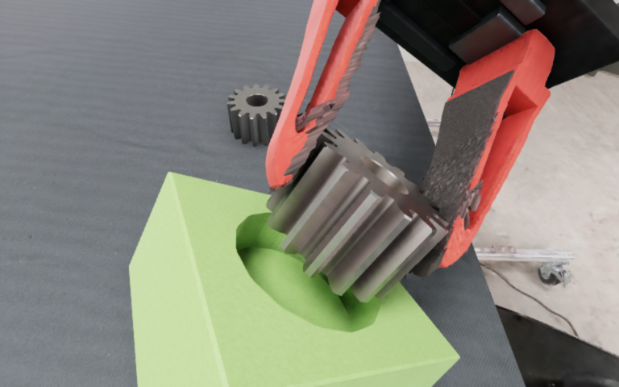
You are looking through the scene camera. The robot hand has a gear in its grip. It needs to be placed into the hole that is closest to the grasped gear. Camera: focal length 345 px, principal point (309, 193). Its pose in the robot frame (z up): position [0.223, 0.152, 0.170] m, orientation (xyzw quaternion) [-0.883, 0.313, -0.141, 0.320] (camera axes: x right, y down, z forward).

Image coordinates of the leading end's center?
(328, 241)
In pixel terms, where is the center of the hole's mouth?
(310, 263)
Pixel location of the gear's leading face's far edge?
(343, 219)
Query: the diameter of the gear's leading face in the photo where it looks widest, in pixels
150
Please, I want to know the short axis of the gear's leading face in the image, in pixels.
67
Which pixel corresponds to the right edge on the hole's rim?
(379, 311)
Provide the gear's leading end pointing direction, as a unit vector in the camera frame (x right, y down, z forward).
[-0.56, 0.74, 0.37]
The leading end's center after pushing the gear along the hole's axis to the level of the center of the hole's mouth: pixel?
(315, 261)
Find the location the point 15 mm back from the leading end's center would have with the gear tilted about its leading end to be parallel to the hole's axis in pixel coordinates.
(355, 200)
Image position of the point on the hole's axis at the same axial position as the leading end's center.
(324, 243)
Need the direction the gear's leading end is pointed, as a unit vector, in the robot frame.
[-0.60, 0.09, -0.79]
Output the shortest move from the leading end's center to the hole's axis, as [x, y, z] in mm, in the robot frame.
[-1.9, -0.2, 1.4]
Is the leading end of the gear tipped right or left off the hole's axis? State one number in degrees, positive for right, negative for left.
-5
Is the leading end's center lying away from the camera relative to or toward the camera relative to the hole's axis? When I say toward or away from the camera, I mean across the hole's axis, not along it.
Away
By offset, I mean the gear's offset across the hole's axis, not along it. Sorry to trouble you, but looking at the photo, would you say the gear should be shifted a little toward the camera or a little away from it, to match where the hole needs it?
toward
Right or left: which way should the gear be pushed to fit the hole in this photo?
It should be pushed to the left.
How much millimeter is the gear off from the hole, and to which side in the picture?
0.8 mm to the right
